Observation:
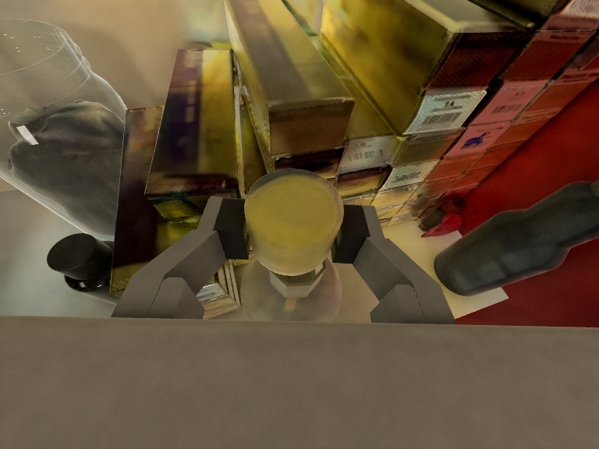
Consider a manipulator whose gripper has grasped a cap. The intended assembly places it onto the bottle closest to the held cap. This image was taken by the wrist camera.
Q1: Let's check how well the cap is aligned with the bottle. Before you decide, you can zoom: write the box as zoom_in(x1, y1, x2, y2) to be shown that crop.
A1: zoom_in(210, 190, 370, 350)
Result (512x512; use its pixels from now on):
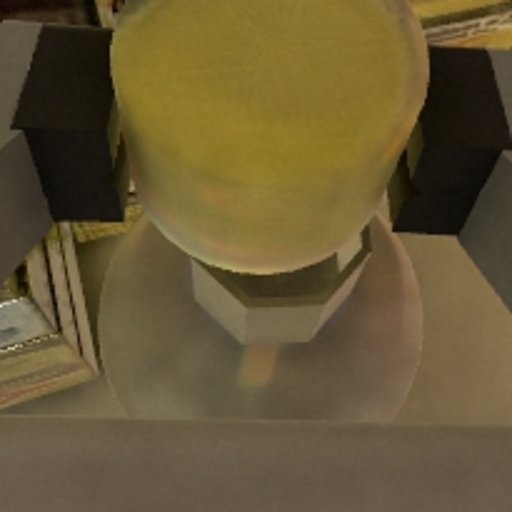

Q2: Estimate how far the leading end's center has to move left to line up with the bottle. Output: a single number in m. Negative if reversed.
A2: -0.0041

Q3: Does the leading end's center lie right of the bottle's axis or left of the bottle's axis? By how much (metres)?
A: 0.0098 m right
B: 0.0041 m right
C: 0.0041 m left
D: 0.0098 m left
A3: C
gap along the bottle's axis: 0.0146 m

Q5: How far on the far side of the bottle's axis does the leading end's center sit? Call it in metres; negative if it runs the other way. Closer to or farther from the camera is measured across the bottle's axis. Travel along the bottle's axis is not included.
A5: 0.0026

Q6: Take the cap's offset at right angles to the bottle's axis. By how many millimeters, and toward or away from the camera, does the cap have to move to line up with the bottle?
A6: 2.6 mm toward the camera.
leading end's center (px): (260, 154)
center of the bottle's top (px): (280, 219)

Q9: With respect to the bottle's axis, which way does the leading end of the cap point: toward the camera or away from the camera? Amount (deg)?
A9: toward, 1°
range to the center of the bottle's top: 10.7 cm
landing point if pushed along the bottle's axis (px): (255, 199)
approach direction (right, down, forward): [-0.08, 0.52, 0.85]
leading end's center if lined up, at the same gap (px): (288, 175)
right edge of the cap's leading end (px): (385, 172)
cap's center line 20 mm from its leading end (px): (269, 67)
